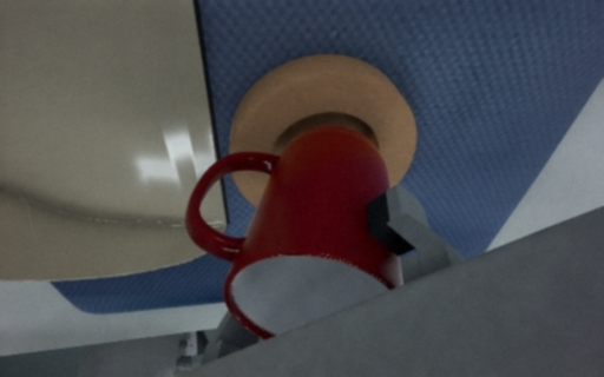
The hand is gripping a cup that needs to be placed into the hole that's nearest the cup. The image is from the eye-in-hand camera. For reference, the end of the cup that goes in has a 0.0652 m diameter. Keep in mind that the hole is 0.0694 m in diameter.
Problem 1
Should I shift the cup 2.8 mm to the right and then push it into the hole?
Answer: No. That move goes the wrong way. Tilt the cup's back end 14° to the right and 9° further from the camera, pivoting on its leading end. Move the cup 2.8 mm to the left. Then slide it straight in.
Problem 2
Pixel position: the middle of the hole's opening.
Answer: (324, 161)
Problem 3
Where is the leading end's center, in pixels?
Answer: (331, 169)
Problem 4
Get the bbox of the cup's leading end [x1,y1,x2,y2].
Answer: [282, 124, 383, 207]
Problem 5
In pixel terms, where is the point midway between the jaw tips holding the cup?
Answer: (318, 242)
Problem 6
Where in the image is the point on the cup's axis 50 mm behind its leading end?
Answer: (323, 228)
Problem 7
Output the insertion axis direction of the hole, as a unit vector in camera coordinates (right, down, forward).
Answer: [-0.12, -0.67, 0.73]
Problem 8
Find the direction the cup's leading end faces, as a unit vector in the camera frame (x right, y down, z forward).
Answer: [0.15, -0.62, 0.77]
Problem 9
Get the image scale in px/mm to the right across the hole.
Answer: 1.6
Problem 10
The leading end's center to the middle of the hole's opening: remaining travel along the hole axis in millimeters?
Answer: 8.6 mm
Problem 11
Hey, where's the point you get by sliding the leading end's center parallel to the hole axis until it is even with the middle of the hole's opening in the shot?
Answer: (329, 160)
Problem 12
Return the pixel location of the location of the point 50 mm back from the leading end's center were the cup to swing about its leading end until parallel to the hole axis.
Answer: (351, 233)
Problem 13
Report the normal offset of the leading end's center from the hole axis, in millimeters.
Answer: 2.8 mm
